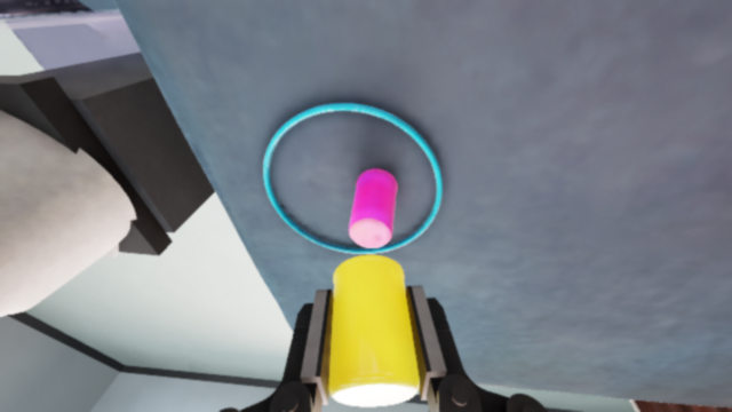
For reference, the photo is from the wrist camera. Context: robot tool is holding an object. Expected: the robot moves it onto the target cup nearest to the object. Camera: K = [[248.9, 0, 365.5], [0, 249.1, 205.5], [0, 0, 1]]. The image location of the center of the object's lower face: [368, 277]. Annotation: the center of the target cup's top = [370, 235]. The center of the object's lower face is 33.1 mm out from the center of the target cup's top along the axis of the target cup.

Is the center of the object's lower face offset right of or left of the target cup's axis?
right
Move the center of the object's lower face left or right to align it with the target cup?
left
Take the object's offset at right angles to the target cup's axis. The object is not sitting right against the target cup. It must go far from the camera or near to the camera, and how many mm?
Far from the camera, by 2.5 mm.
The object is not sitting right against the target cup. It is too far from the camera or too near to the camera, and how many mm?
Too near to the camera, by 2.5 mm.
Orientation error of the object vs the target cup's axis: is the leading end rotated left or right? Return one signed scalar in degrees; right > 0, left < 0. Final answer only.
-8.5
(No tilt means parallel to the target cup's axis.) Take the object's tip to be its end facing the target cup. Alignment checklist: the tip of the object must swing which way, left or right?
right
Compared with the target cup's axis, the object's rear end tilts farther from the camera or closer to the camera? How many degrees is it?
closer, 0.7°
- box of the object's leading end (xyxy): [333, 254, 403, 296]
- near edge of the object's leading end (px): [371, 254]
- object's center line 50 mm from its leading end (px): [374, 391]
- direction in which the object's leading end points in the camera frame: [-0.04, -0.63, 0.77]
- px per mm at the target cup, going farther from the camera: 1.1
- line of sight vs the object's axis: 55.4°
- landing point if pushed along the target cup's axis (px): [374, 232]
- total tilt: 8.5°
